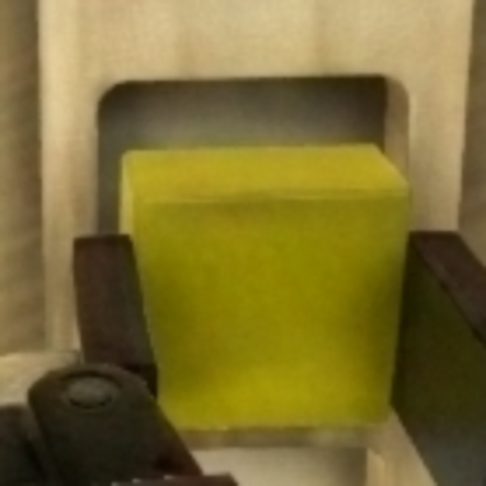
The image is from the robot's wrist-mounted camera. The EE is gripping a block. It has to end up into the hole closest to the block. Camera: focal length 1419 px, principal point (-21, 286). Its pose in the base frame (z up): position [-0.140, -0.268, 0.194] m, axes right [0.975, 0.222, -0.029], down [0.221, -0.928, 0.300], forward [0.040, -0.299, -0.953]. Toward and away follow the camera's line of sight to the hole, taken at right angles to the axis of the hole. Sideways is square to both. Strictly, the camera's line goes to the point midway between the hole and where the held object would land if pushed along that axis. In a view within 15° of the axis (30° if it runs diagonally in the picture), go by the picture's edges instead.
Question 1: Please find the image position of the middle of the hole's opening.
(249, 228)
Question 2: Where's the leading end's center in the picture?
(242, 260)
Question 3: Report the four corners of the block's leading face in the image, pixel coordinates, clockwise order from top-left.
(120, 148), (377, 141), (357, 365), (117, 371)
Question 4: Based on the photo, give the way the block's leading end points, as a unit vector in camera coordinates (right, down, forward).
[0.00, -0.40, 0.91]
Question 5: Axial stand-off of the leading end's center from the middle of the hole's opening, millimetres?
4.0 mm
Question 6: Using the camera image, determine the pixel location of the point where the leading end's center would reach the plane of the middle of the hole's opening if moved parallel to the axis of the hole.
(238, 252)
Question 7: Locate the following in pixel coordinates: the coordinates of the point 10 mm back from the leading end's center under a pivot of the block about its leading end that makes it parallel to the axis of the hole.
(255, 284)
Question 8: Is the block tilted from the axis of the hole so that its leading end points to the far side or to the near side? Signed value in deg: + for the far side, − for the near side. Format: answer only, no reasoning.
-6
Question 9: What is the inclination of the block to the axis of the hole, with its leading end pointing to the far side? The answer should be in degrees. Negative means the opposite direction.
-6
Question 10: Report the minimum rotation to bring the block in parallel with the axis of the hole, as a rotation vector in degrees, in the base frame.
[-6, -3, 0]
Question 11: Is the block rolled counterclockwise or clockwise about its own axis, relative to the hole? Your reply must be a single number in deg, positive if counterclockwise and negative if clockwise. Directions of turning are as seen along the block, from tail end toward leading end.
0
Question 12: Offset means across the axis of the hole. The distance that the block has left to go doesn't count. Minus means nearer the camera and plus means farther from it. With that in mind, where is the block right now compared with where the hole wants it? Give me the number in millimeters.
+2.1 mm
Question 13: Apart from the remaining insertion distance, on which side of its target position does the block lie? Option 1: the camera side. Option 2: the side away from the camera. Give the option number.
2
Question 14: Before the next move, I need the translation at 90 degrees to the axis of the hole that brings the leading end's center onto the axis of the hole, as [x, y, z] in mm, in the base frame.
[0.5, 3.4, 0.0]
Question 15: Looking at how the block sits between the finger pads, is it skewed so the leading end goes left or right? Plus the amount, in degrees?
0°
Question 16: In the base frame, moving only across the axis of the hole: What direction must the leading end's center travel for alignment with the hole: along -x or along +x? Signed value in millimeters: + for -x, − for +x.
-0.5
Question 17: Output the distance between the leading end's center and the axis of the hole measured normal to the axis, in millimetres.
3.4
